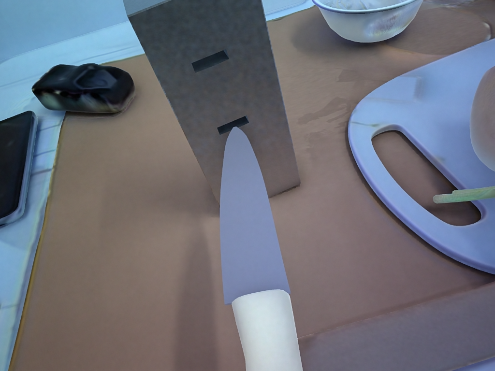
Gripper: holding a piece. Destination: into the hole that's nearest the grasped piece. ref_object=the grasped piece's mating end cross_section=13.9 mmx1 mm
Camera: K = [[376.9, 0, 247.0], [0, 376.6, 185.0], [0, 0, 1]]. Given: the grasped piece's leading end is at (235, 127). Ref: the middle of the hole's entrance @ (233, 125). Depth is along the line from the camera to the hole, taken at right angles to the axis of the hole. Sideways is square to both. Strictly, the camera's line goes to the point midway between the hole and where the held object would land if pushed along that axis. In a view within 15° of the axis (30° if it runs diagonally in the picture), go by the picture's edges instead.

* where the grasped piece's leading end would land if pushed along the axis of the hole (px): (227, 112)
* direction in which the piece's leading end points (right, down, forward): [-0.10, -0.68, 0.72]

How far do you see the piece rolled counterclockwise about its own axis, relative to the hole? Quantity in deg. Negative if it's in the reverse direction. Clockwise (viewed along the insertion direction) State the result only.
-9

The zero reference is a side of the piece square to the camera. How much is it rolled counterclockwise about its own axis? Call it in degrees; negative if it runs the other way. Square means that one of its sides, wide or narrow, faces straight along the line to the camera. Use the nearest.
1
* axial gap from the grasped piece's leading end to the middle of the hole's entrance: 15.6 mm

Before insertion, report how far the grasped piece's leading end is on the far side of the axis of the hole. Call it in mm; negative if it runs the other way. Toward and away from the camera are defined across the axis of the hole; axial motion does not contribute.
-10.0

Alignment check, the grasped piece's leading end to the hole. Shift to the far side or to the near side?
far side

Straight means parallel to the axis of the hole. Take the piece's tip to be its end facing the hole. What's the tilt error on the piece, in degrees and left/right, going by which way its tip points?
12° right

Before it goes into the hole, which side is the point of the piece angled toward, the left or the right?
It's angled toward the right.
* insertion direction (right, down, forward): [-0.31, -0.65, 0.69]
